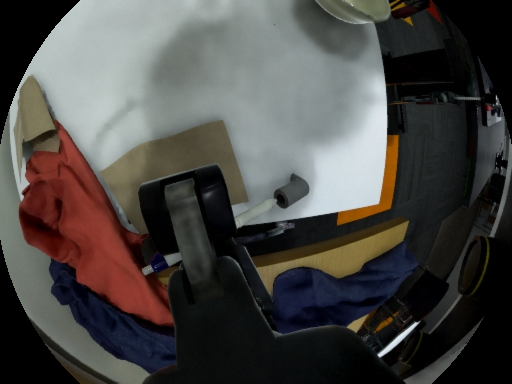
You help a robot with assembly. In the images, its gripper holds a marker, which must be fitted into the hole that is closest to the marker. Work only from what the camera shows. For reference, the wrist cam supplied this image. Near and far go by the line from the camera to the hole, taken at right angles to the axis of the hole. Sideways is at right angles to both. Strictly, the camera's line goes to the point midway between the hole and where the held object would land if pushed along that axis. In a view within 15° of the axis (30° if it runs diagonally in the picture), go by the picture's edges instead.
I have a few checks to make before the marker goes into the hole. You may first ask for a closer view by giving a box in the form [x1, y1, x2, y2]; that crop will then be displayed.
[220, 150, 320, 250]
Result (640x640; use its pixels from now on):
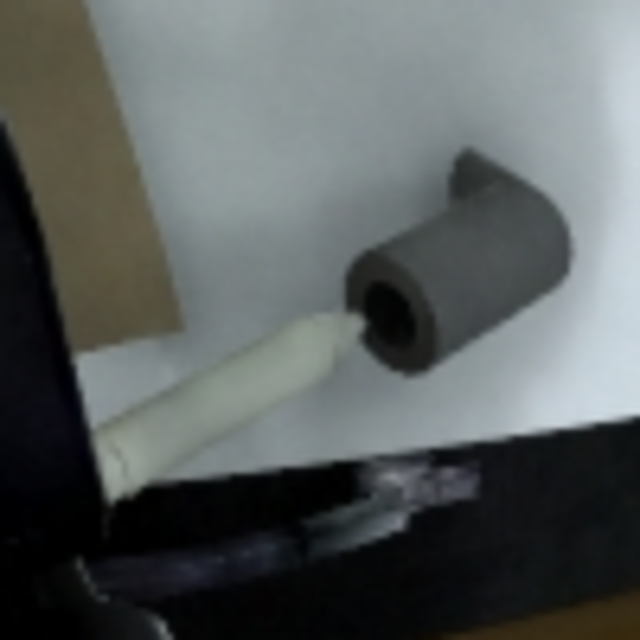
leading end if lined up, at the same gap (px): (371, 326)
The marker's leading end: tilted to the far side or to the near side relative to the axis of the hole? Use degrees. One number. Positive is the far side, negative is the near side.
+4
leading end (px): (359, 320)
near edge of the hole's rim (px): (409, 304)
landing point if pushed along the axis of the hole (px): (377, 310)
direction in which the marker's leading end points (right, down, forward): [0.74, -0.36, 0.57]
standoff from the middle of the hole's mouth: 4 mm
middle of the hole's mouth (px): (389, 315)
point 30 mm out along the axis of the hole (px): (250, 394)
